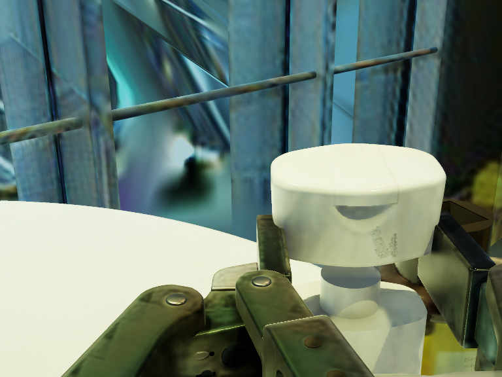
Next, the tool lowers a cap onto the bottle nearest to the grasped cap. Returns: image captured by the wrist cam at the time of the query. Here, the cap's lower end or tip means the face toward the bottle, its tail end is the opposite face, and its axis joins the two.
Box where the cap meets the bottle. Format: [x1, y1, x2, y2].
[260, 110, 490, 340]
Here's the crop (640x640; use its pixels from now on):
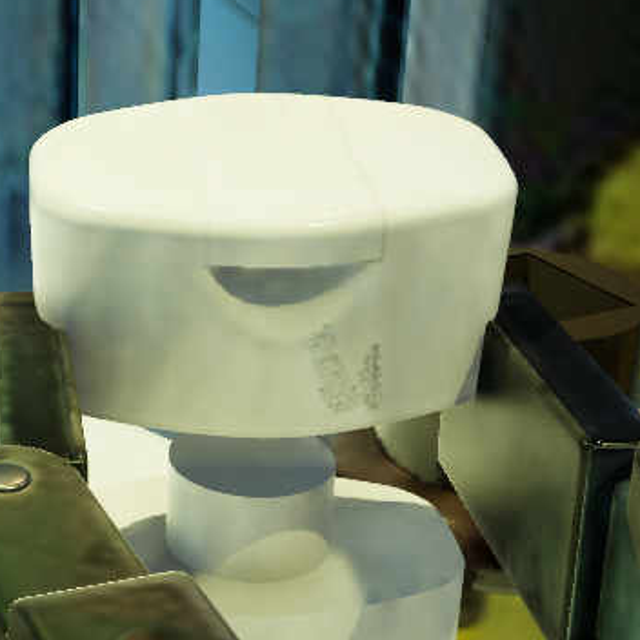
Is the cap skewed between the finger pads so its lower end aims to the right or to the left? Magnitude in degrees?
1° right
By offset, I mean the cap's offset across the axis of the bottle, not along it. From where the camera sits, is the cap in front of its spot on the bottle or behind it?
in front
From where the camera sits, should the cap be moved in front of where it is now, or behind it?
behind
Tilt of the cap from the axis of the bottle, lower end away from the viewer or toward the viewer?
away
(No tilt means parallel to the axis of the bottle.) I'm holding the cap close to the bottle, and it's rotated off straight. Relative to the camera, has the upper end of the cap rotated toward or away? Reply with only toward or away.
toward
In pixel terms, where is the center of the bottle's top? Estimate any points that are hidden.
(251, 454)
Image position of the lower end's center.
(255, 353)
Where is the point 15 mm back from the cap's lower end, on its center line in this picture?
(263, 226)
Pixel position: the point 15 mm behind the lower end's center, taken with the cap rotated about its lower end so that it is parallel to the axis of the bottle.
(261, 217)
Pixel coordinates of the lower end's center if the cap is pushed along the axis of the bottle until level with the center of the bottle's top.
(250, 466)
